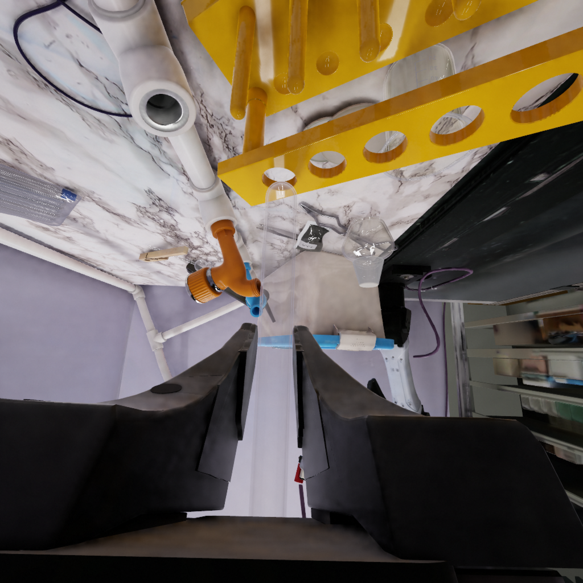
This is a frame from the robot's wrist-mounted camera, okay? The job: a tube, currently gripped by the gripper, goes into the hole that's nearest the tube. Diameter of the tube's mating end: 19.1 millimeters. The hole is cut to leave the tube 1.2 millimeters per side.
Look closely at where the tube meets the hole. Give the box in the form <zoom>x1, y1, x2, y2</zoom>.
<zoom>210, 110, 370, 270</zoom>
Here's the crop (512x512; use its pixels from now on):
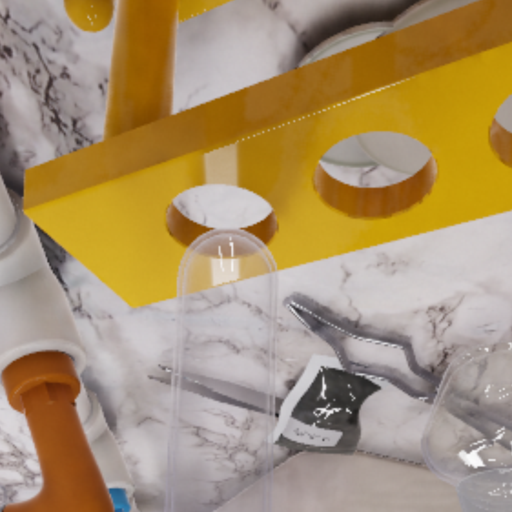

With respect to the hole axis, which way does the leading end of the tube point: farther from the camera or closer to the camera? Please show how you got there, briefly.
If it were straight, the tube would be seen about 54° from end-on
It's seen about 58° from end-on
Its rear end leans 58 - 54 = 4° farther from the camera, so its leading end points closer to the camera
Answer: closer

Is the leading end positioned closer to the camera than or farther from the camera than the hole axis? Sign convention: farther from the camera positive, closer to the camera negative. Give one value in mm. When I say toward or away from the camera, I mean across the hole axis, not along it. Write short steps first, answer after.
Leading end at (230, 235), hole at (221, 224)
Gap along the axis ≈ 4.7 mm
Pushed straight in, it lands at (231, 215)
Its miss has a component of 9.7 px closer to the camera
Scale that way ≈ 3.29 px/mm
Offset = 9.7 / 3.29 = 2.9 mm
Answer: -2.9

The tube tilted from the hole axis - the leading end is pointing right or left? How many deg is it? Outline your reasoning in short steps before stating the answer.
Leading end at (230, 235)
50 mm back along its center line: (219, 484)
If it were straight, that would be at (219, 478)
The difference has a component of 0.9 px right
At about 5.46 px/mm, that's 0.9 / 5.46 = 0.2 mm
Its rear end leans asin(0.2 / 50) = 0° that way
Answer: 0 degrees

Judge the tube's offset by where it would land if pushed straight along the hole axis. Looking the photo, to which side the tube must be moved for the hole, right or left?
Left

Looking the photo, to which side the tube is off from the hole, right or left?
Right
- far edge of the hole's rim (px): (220, 257)
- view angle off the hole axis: 54 degrees
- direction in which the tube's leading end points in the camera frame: [0.03, -0.99, 0.16]
